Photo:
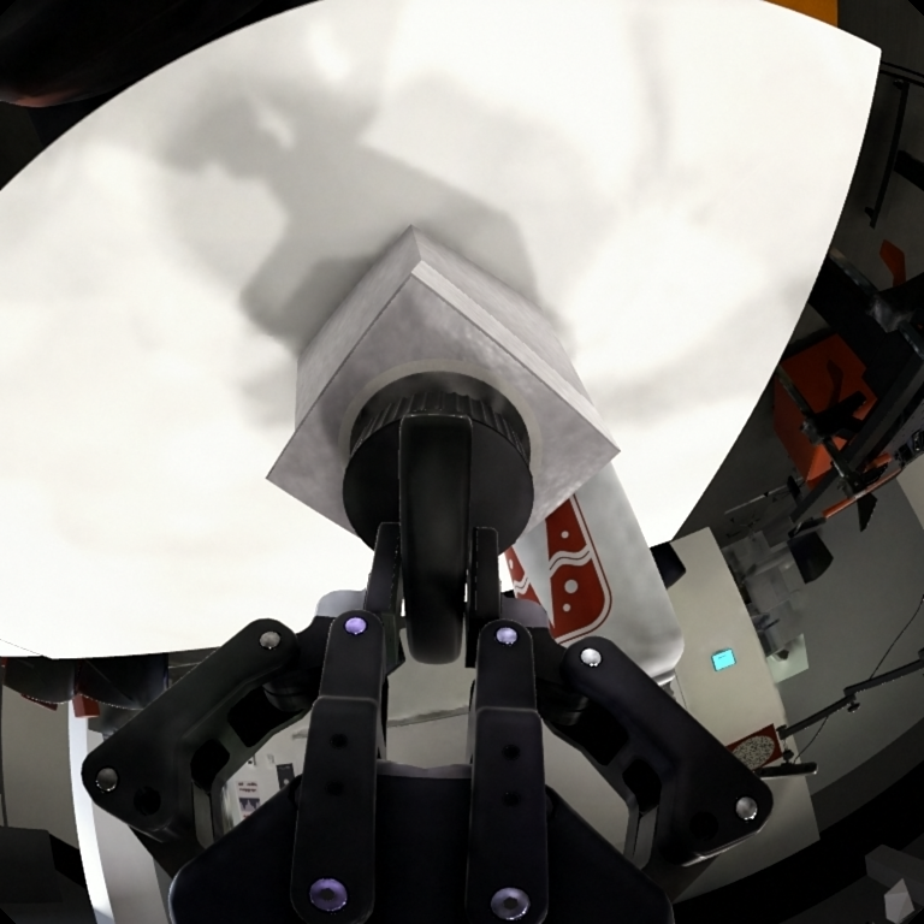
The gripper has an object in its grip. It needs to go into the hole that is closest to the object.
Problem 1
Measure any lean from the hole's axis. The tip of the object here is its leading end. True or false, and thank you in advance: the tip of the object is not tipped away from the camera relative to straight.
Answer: False
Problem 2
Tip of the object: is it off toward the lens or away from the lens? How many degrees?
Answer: Away from the lens, 2.9°
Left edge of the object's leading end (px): (354, 465)
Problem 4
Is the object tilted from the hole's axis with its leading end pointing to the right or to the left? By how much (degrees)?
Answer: Left, 0.9 degrees
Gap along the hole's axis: 2.5 mm
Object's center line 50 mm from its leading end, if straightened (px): (432, 561)
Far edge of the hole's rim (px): (434, 527)
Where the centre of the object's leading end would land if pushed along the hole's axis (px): (439, 468)
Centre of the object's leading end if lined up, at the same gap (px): (439, 460)
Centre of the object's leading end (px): (439, 471)
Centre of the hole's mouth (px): (439, 457)
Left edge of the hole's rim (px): (349, 450)
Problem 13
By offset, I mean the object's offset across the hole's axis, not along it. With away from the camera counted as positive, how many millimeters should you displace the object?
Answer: -5.0 mm
